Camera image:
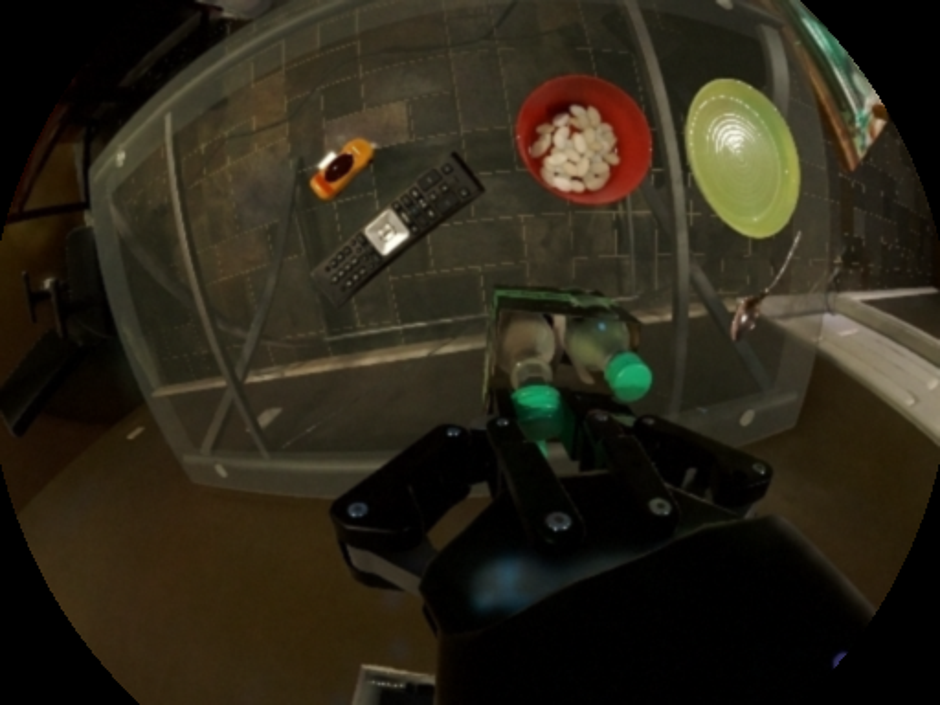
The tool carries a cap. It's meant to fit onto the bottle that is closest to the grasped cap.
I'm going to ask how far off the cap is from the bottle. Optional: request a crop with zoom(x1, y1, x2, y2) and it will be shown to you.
zoom(420, 270, 610, 460)
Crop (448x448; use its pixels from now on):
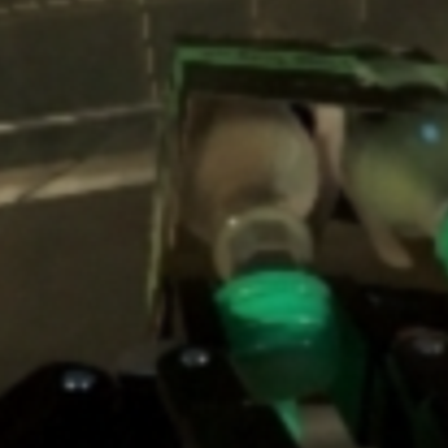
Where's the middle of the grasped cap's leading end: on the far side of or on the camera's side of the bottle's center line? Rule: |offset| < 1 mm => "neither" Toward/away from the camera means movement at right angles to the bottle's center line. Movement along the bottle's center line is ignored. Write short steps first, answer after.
Leading end at [268, 304], bottle at [270, 279]
Gap along the axis ≈ 28.4 mm
Pushed straight on, it lands at [254, 242]
Its miss has a component of 40.0 px towards the camera
Scale that way ≈ 3.64 px/mm
Offset = 40.0 / 3.64 = 11.0 mm
Answer: Camera's side
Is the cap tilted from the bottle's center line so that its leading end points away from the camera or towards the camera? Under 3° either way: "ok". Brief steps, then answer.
Leading end at [268, 304]
10 mm back along its center line: [273, 347]
If it were straight, that would be at [274, 331]
The difference has a component of 18.7 px away from the camera
At about 4.17 px/mm, that's 18.7 / 4.17 = 4.5 mm
Its rear end leans asin(4.5 / 10) = 27° that way, so its leading end points towards the camera
Answer: Towards
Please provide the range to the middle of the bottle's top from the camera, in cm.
19.1 cm
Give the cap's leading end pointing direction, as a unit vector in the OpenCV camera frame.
[0.00, -0.77, 0.64]
